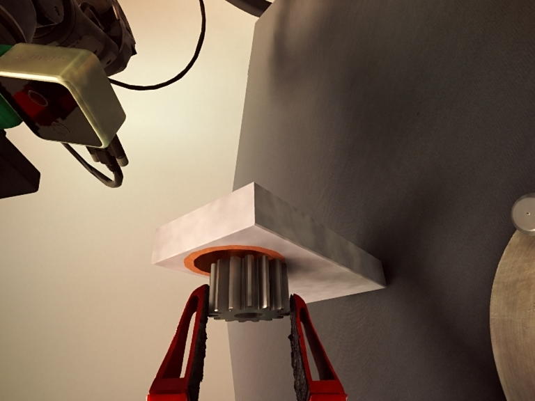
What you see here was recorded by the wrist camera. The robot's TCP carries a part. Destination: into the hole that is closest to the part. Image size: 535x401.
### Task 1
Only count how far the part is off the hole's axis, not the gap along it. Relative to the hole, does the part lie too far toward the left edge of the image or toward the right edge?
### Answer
It lies too far toward the right edge.

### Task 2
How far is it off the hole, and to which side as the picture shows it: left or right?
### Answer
7.4 mm to the right

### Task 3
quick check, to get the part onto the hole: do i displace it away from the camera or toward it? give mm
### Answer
toward the camera, 5.9 mm

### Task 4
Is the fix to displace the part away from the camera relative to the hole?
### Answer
No
